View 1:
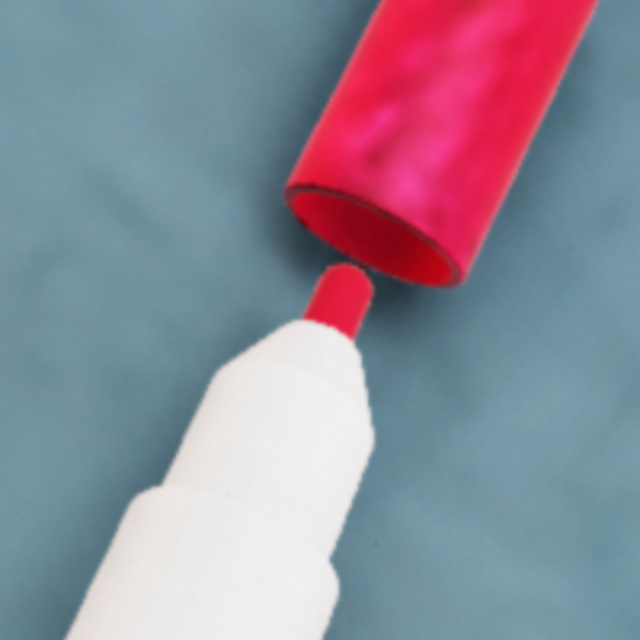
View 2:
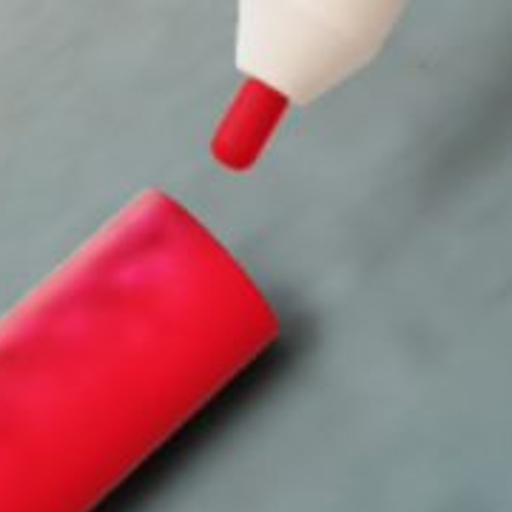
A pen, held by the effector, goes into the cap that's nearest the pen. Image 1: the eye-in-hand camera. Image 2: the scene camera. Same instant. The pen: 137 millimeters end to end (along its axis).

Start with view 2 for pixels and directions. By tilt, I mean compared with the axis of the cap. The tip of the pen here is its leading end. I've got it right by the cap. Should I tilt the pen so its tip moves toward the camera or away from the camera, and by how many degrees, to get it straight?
Tip toward the camera, 10.6°

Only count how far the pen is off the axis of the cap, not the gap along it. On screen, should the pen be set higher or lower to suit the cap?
lower

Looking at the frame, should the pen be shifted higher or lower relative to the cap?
Lower

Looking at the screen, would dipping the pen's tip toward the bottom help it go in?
No

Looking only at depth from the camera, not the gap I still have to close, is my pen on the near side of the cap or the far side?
It's on the near side.

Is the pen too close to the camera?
Yes.

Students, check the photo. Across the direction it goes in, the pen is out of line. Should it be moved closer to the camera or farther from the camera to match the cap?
Farther
